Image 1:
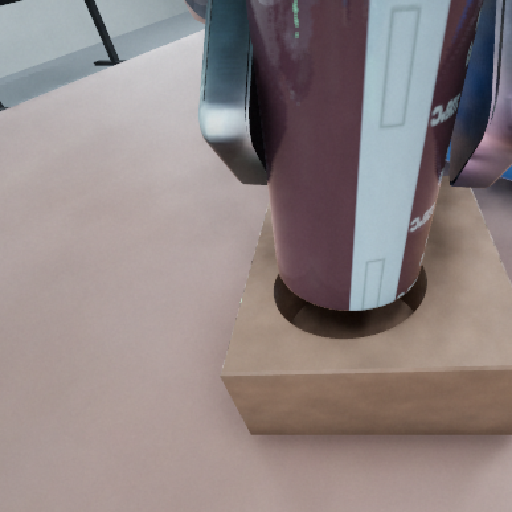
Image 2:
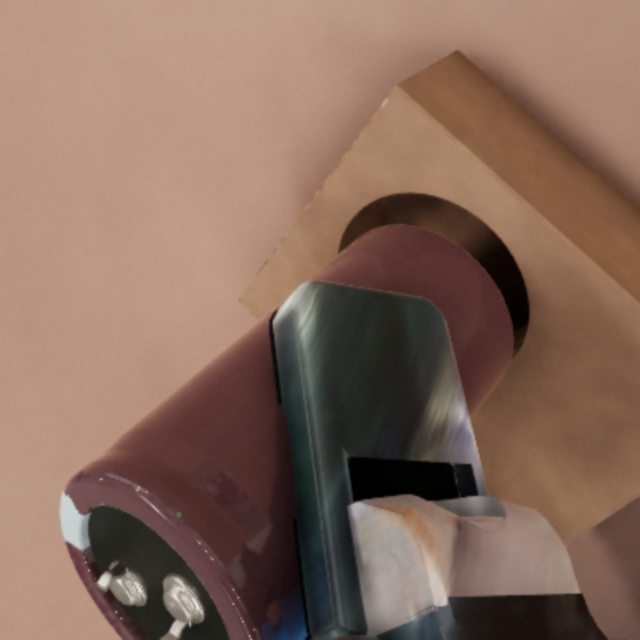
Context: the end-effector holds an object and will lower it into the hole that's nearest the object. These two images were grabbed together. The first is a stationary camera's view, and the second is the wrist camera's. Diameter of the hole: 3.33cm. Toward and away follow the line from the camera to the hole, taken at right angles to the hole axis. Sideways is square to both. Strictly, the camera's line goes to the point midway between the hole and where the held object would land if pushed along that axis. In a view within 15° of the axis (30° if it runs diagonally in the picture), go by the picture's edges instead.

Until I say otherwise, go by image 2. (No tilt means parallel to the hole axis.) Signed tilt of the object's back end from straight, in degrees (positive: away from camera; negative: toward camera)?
+6°
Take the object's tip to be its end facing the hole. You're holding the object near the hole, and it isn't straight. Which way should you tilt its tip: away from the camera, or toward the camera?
away
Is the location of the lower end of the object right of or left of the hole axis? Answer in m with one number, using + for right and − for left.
0.0017
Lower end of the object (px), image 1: (347, 262)
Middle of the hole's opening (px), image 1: (348, 280)
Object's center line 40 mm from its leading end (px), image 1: (359, 38)
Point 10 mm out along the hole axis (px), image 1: (344, 243)
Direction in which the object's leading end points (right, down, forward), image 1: [0.02, 0.68, 0.74]
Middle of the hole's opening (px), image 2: (427, 290)
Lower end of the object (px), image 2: (425, 308)
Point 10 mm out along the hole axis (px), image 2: (399, 319)
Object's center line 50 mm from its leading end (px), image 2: (214, 529)
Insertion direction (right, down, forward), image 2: [0.53, -0.30, 0.80]
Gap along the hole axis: 0.0036 m
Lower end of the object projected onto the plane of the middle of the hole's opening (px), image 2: (435, 298)
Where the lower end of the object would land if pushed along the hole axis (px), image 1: (348, 275)
